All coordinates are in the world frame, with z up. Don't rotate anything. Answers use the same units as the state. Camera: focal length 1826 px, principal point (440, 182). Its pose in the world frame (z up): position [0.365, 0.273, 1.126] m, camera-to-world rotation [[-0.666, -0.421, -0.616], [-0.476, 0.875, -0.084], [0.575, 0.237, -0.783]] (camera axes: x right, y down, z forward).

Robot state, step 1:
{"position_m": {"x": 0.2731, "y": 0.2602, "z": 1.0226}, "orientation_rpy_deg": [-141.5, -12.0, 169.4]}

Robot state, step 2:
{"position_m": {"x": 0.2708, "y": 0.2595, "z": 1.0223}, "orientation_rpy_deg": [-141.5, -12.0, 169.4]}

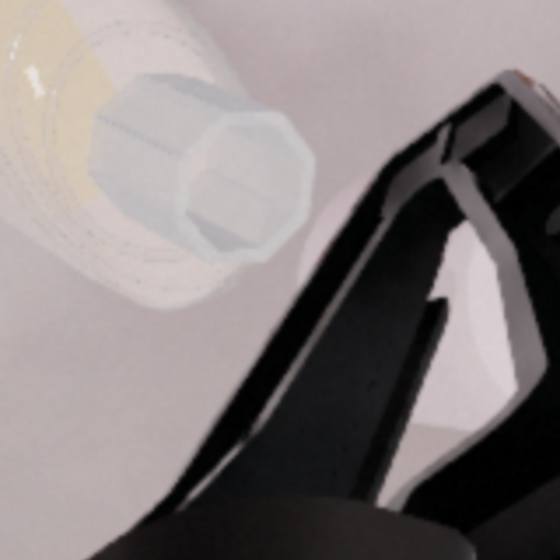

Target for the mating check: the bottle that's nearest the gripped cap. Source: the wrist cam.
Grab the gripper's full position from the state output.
{"x": 0.2708, "y": 0.2595, "z": 1.0223}
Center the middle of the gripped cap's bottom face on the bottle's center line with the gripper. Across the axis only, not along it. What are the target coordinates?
{"x": 0.2662, "y": 0.2574, "z": 1.0223}
